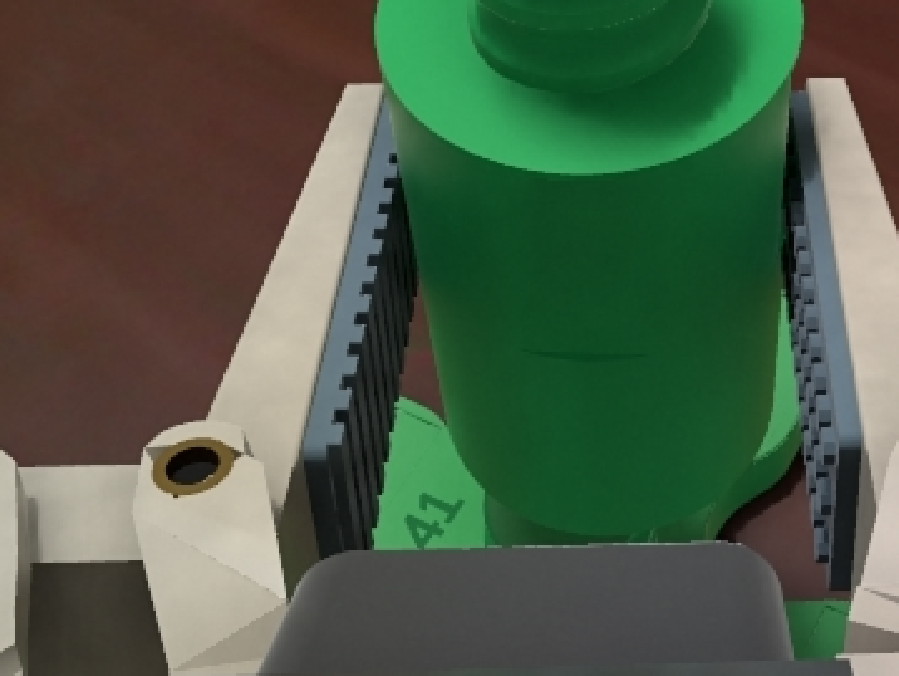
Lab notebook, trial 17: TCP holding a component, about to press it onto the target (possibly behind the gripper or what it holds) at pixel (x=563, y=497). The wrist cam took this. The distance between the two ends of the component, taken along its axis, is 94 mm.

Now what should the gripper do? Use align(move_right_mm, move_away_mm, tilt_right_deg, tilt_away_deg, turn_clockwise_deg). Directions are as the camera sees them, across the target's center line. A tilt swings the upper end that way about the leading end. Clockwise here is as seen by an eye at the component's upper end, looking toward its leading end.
align(-7.9, -3.9, -2, 0, 0)
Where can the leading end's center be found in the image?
(610, 385)
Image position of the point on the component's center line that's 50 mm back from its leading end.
(596, 125)
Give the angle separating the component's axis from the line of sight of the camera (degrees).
33°
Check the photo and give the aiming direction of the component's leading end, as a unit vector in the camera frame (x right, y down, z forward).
[-0.02, 0.68, 0.73]
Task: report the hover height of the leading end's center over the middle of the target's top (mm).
19.2 mm
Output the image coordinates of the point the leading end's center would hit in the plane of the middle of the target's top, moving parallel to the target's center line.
(618, 463)
